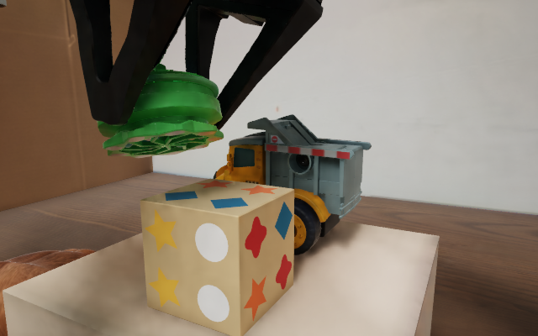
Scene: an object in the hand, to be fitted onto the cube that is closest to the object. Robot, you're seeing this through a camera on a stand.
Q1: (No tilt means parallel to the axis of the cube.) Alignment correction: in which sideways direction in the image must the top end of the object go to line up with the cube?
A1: Right
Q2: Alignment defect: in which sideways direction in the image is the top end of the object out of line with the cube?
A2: Left
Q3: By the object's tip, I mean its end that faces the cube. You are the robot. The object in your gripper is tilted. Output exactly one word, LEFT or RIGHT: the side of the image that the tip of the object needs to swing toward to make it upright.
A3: LEFT
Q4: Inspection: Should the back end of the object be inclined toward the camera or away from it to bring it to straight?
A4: The back end should be inclined 18° toward the camera.
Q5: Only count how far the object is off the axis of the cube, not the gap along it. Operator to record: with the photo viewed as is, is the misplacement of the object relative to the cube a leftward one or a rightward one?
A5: Leftward
